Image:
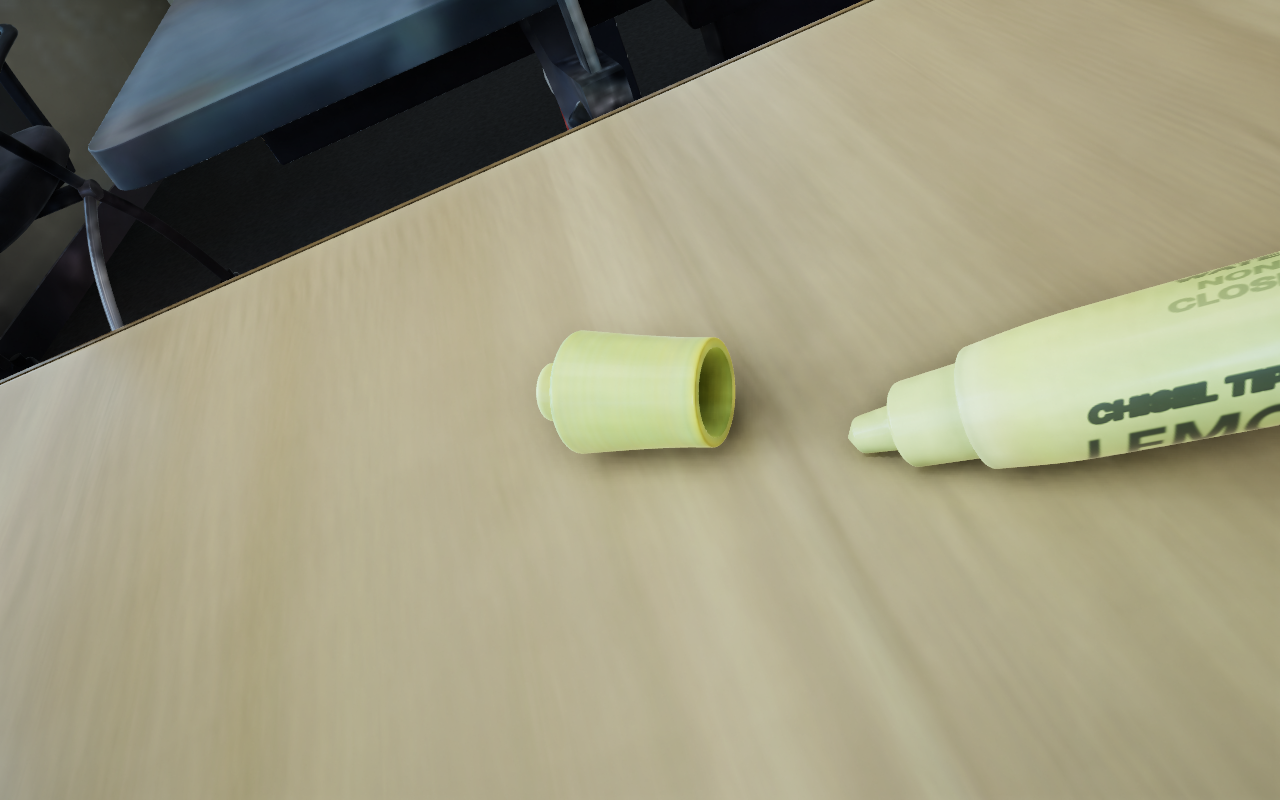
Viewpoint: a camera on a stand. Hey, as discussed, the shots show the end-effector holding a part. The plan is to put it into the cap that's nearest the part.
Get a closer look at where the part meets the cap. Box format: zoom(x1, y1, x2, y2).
zoom(650, 160, 1130, 640)
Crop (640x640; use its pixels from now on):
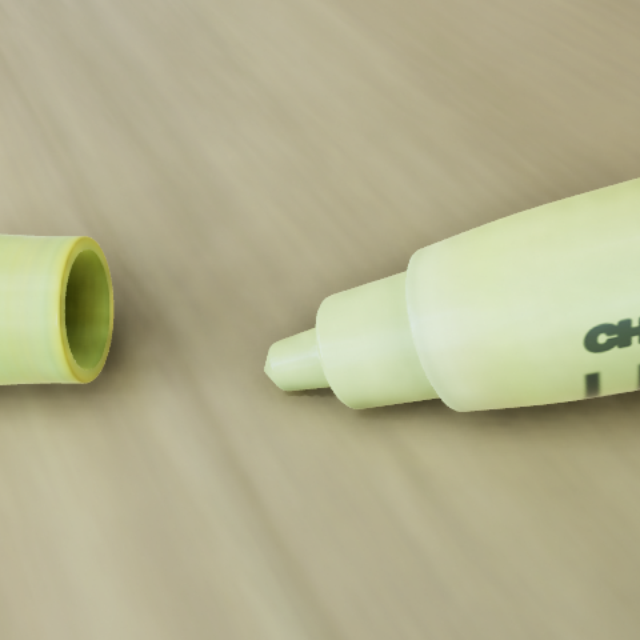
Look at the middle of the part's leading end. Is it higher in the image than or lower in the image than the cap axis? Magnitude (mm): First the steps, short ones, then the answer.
Leading end at x=263, y=370, cap at x=88, y=309
Gap along the axis ≈ 17.4 mm
Pushed straight in, it lands at x=108, y=367
Its miss has a component of 57.5 px toward the bottom of the picture
Scale that way ≈ 9.21 px/mm
Offset = 57.5 / 9.21 = 6.2 mm
Answer: Lower, 6.2 mm
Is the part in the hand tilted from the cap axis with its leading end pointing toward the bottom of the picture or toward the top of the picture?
Down
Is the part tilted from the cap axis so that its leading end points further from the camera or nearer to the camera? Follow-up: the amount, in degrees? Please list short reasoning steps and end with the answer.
If it were straight, the part would be seen about 76° from end-on
It's seen about 63° from end-on
Its tail end leans 76 - 63 = 13° nearer to the camera, so its leading end points further from the camera
Answer: Further, 13 deg
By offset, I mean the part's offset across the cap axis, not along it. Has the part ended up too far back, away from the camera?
Yes
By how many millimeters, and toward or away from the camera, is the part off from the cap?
6.0 mm away from the camera.
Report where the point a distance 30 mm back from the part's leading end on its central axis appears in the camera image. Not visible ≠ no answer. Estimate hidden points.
x=559, y=302
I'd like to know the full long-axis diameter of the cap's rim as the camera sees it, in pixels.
120 px
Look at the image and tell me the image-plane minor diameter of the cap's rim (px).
45 px
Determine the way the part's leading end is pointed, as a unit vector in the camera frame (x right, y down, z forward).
[-0.75, 0.23, 0.62]
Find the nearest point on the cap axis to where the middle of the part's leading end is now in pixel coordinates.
x=249, y=309
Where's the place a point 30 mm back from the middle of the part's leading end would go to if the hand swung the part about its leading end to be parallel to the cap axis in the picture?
x=581, y=377
